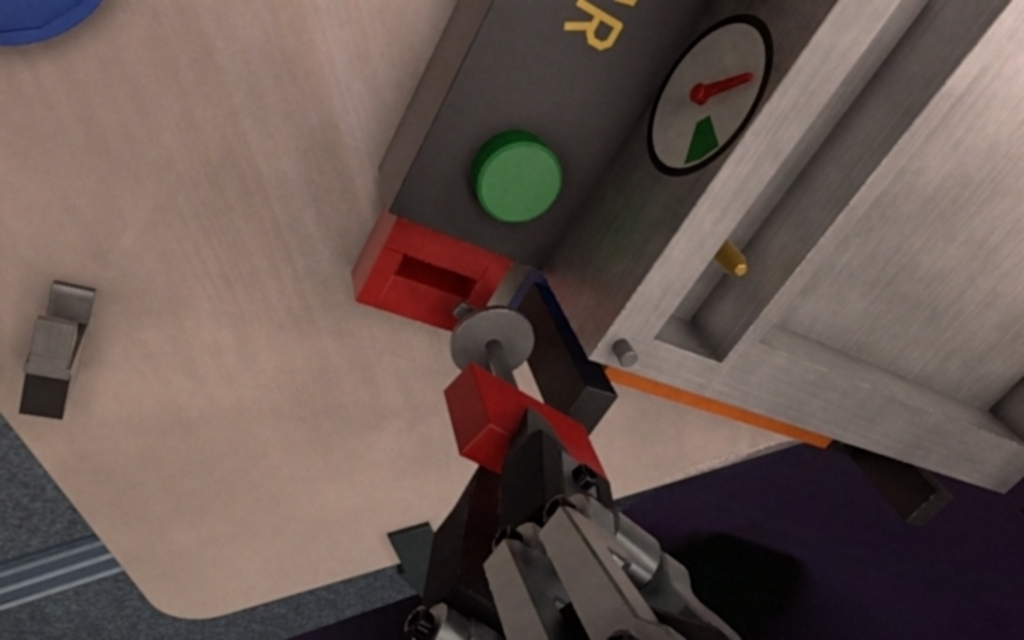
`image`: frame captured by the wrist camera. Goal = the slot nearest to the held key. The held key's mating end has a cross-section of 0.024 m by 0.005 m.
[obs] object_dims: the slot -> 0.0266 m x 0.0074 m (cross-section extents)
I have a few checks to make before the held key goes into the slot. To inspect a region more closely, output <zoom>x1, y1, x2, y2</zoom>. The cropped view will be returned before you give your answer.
<zoom>290, 160, 590, 460</zoom>
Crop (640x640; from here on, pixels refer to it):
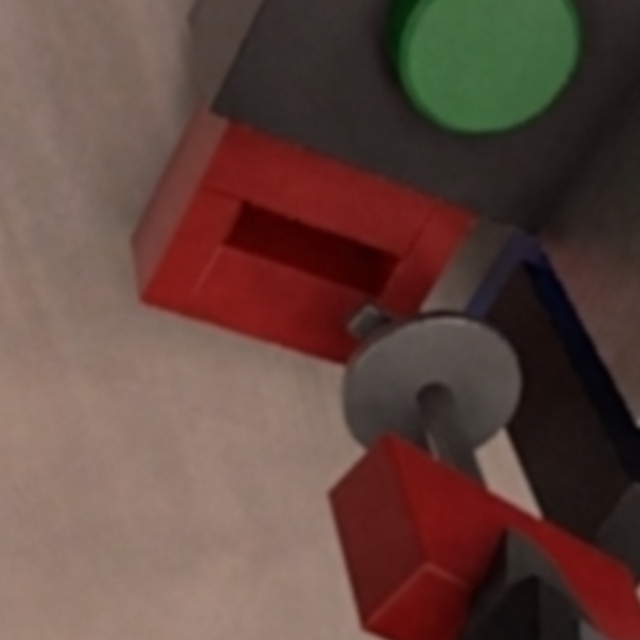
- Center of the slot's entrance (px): (314, 251)
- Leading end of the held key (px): (411, 337)
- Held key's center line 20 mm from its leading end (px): (441, 417)
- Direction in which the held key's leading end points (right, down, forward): [-0.24, -0.56, 0.79]
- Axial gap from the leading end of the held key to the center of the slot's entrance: 1.45 cm
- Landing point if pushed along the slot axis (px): (392, 285)
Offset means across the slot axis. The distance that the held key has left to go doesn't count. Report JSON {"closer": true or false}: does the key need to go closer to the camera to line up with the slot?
{"closer": true}
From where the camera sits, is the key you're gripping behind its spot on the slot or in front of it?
Behind
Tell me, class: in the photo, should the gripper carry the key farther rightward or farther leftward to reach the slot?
It should carry it farther leftward.
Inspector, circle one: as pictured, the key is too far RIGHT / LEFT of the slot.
Right
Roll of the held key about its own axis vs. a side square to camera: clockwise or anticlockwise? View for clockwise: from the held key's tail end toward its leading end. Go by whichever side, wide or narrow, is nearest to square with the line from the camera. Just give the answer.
Anticlockwise
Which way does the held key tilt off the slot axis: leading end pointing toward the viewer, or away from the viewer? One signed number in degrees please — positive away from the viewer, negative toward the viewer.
0.4
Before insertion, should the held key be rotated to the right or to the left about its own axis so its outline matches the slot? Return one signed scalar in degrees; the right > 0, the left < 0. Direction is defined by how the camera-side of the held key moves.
-13.0
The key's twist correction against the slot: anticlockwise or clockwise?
The twist correction is anticlockwise.
